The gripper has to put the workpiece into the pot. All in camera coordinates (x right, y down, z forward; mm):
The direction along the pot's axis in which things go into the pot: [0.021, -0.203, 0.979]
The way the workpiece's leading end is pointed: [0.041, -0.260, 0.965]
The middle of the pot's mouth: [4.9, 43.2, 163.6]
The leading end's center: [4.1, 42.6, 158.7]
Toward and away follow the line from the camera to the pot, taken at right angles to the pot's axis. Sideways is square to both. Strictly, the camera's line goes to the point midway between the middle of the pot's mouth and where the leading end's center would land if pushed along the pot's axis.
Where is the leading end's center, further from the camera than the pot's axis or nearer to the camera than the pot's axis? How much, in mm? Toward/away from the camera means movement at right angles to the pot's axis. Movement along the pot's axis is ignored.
1.6 mm nearer

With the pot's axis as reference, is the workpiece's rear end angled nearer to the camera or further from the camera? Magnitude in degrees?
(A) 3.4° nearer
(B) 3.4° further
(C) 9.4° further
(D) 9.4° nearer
B

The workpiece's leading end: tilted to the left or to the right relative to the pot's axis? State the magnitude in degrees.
1.2° right

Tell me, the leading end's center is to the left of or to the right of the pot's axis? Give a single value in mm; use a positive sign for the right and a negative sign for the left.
-0.7
